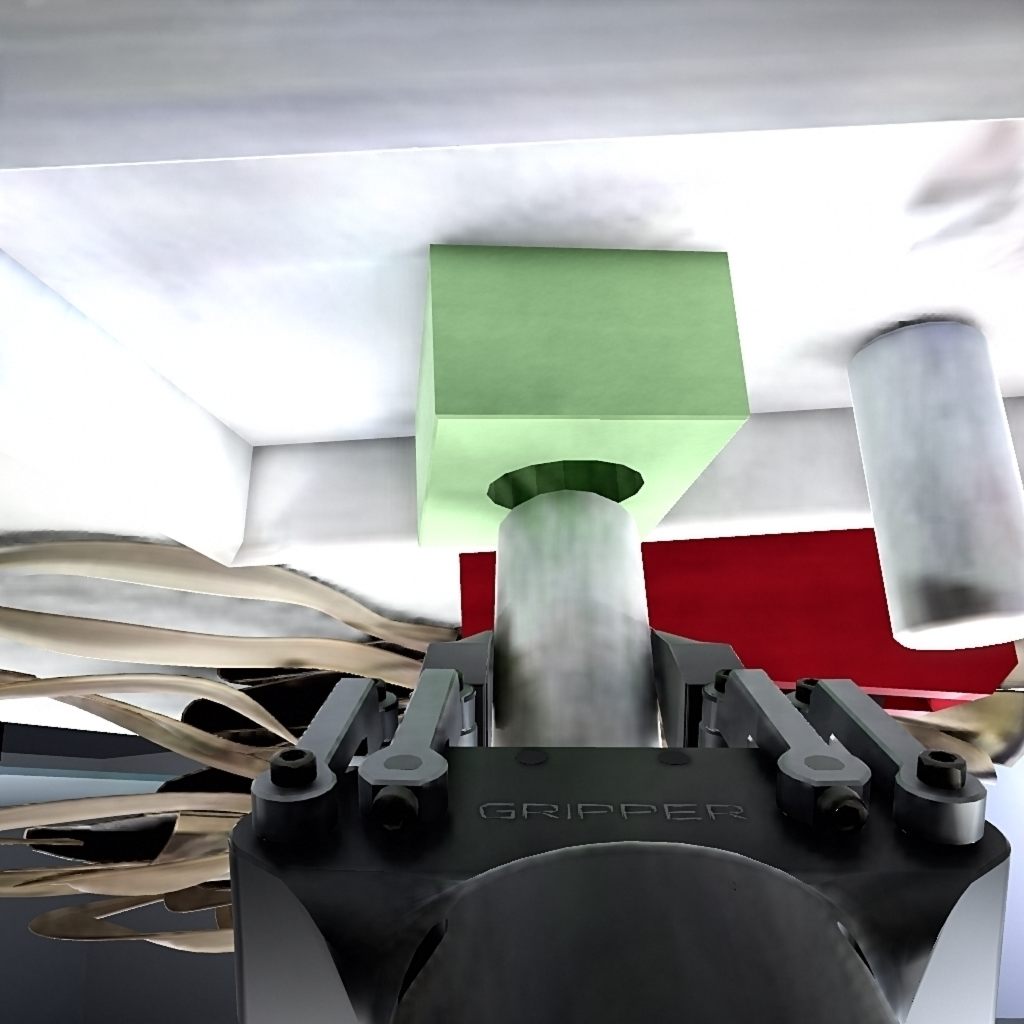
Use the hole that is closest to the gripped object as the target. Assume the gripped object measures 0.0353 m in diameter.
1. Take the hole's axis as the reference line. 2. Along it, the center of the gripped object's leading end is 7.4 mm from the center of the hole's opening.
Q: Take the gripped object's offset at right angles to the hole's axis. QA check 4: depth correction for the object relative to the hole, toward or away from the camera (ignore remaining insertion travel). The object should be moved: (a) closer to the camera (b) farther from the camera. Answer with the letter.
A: a
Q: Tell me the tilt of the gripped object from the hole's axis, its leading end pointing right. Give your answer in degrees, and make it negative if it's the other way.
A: +1.4
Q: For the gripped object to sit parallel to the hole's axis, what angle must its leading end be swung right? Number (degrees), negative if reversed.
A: -1.4
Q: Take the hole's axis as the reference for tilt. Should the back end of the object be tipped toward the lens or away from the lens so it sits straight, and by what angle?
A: Away from the lens, 24.9°
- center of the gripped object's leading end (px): (567, 533)
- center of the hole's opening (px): (565, 488)
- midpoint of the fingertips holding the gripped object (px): (570, 637)
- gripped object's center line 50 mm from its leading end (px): (574, 703)
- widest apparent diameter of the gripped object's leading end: 137 px
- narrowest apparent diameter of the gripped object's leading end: 91 px
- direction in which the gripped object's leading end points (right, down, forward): [0.01, -0.73, 0.68]
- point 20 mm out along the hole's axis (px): (571, 568)
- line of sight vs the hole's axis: 70.5°
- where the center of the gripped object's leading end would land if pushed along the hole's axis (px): (565, 505)
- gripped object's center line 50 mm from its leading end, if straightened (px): (582, 734)
